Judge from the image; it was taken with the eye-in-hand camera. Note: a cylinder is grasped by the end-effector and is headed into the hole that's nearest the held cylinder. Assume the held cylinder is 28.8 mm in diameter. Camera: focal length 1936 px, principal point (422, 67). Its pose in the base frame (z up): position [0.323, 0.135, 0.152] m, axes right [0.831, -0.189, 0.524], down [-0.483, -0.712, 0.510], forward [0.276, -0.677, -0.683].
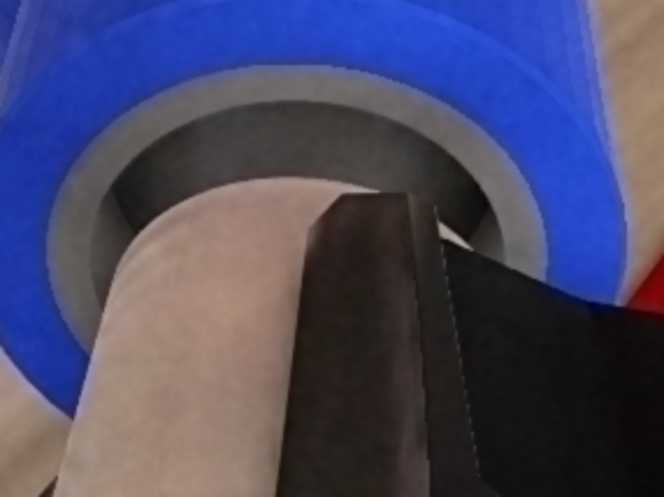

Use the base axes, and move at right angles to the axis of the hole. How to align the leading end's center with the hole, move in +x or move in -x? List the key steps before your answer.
Move right ≈ -1.1 mm, along [0.82, -0.26, 0.51]
Move away from the camera ≈ 1.5 mm, along [-0.29, -0.96, -0.01]
x: -1.1 × 0.82 + 1.5 × -0.29 = -1.3 mm
Final answer: -x

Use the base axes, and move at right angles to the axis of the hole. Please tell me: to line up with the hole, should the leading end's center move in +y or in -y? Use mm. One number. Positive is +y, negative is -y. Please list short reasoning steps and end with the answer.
Move right ≈ -1.1 mm, along [0.82, -0.26, 0.51]
Move away from the camera ≈ 1.5 mm, along [-0.29, -0.96, -0.01]
y: -1.1 × -0.26 + 1.5 × -0.96 = -1.2 mm
Final answer: -1.2

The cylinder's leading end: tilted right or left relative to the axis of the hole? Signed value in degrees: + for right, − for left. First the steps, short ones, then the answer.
Leading end at (311, 321)
10 mm back along its center line: (293, 428)
If it were straight, that would be at (306, 422)
The difference has a component of 12.9 px left
At about 14.8 px/mm, that's 12.9 / 14.8 = 0.9 mm
Its back end leans asin(0.9 / 10) = 5° that way, so its leading end points right
Final answer: +5

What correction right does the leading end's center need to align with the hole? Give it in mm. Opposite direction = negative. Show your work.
Leading end at (311, 321), hole at (298, 267)
Gap along the axis ≈ 7.4 mm
Pushed straight in, it lands at (313, 253)
Its miss has a component of 15.1 px right
Scale that way ≈ 13.34 px/mm
Offset = 15.1 / 13.34 = 1.1 mm
Final answer: -1.1

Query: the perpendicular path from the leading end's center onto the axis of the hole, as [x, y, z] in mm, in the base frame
[-1.4, -1.1, -0.6]

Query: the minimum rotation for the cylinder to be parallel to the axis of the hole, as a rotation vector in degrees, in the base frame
[-2, 6, -2]

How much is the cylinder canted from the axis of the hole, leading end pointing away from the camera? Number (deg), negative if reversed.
-4

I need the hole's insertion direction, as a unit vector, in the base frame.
[0.49, -0.14, -0.86]

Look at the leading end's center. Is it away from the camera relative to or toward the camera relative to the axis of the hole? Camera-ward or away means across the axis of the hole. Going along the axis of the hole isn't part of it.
toward

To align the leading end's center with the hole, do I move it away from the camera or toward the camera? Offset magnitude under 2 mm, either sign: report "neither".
neither

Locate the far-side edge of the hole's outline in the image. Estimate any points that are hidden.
(291, 415)

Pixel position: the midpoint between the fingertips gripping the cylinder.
(315, 408)

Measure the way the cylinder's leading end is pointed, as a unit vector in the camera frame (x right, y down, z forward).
[0.07, -0.63, 0.78]
